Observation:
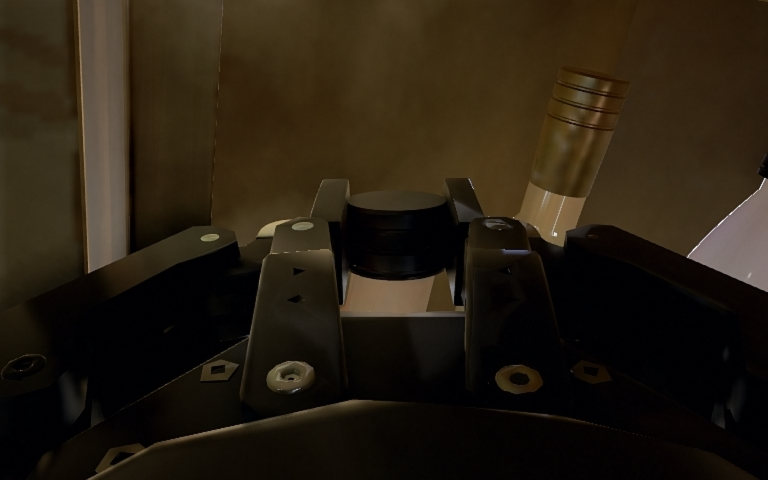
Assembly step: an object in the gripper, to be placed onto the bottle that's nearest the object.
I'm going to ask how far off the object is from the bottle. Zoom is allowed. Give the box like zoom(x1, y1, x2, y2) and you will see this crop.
zoom(310, 170, 480, 340)
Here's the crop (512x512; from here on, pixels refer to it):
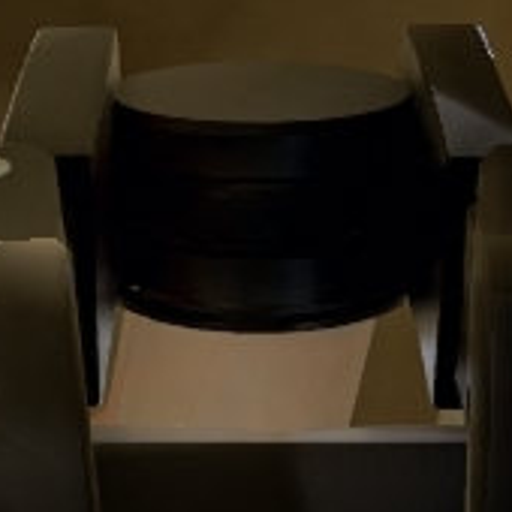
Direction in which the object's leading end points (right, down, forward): [0.01, 0.96, 0.27]
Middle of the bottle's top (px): [254, 289]
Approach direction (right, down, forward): [-0.18, 0.90, 0.41]

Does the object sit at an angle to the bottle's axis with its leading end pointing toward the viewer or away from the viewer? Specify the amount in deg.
Toward, 7°

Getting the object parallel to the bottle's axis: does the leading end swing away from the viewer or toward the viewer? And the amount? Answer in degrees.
Away, 7°

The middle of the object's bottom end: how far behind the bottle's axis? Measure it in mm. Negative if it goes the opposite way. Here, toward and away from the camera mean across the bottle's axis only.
-6.7

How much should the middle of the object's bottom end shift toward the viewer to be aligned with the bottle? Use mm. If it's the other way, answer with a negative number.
-6.7
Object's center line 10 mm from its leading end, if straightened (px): [280, 188]
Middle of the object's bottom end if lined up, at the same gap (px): [262, 252]
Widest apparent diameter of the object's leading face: 311 px
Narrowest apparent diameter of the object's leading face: 98 px
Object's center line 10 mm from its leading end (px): [259, 181]
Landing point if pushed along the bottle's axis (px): [251, 320]

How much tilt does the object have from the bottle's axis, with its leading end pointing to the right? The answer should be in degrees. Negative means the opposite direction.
12

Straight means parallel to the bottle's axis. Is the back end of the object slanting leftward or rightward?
It slants leftward.
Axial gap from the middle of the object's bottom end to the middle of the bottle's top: 4.2 mm
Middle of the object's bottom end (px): [260, 282]
